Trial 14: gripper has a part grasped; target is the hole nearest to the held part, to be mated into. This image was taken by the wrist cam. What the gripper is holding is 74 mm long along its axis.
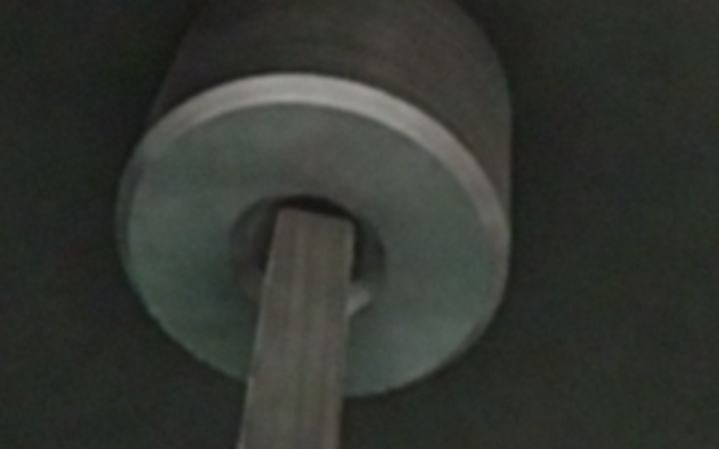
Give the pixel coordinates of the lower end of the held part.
(311, 241)
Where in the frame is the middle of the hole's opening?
(306, 257)
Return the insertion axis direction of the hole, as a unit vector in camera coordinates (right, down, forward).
[0.15, -0.43, 0.89]
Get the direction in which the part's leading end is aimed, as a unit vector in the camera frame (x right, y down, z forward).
[0.08, -0.40, 0.91]
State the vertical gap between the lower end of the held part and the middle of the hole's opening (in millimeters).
2 mm
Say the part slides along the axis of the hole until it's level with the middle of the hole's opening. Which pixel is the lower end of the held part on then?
(314, 227)
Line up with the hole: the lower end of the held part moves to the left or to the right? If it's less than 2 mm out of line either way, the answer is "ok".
ok
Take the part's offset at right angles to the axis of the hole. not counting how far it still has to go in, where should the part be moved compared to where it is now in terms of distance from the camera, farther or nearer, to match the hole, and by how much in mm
farther, 4 mm
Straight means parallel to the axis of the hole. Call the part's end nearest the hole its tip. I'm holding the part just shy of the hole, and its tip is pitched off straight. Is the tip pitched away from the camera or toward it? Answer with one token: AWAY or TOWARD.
AWAY
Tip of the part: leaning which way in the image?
Left
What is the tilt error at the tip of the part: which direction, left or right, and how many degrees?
Left, 3°
